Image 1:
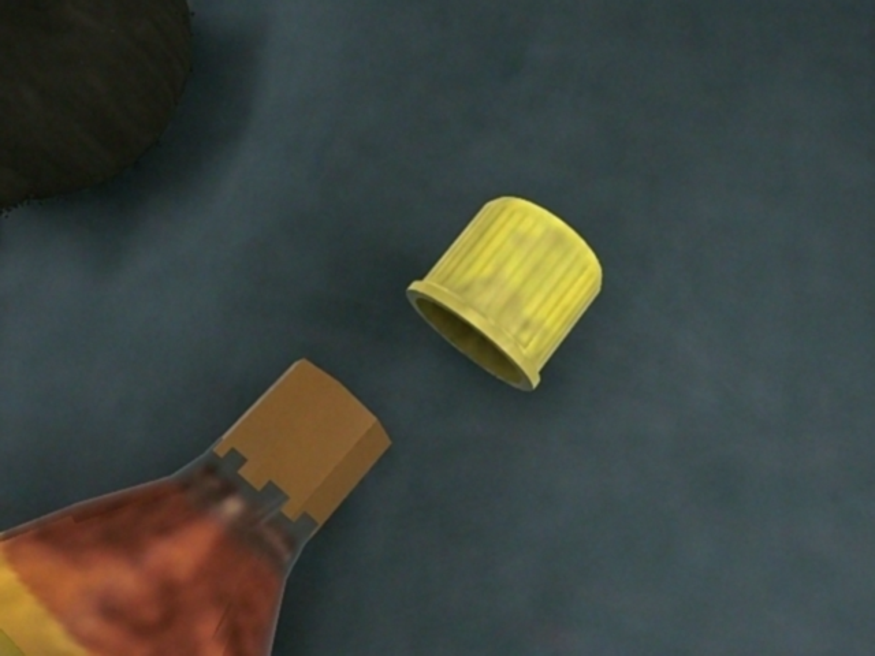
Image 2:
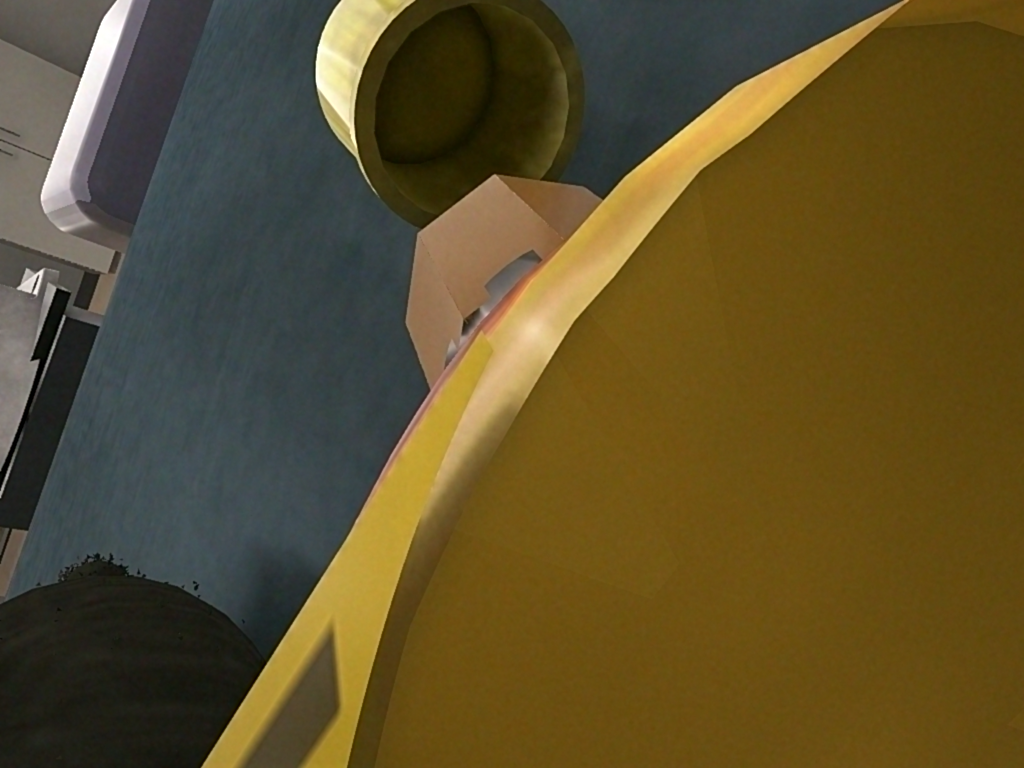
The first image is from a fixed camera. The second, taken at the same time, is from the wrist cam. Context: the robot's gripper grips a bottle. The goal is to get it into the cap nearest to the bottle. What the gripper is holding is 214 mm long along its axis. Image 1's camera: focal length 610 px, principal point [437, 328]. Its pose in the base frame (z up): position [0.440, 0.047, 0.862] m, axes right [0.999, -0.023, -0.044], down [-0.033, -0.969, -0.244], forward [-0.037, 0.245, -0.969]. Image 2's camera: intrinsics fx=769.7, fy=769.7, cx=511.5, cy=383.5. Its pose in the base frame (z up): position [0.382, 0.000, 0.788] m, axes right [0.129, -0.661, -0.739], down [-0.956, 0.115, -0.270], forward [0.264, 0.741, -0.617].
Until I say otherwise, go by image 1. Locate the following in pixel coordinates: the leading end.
[342, 401]
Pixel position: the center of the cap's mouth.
[468, 341]
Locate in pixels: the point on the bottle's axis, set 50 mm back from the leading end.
[151, 611]
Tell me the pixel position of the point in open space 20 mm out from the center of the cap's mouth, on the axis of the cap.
[407, 417]
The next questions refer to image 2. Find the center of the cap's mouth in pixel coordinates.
[476, 118]
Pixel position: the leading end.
[518, 288]
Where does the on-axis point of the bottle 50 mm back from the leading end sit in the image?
[747, 590]
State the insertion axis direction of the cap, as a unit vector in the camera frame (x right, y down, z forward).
[-0.43, -0.52, 0.74]
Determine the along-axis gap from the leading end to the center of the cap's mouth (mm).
26 mm
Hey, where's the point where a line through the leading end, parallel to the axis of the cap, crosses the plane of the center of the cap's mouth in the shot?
[437, 209]
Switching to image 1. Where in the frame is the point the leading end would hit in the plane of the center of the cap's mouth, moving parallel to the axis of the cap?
[419, 306]
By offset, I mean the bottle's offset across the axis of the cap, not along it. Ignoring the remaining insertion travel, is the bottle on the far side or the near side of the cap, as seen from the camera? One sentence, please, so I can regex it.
It is on the far side.
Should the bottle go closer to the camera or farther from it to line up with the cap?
Closer
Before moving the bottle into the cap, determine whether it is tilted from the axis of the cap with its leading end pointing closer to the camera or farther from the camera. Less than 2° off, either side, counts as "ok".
farther
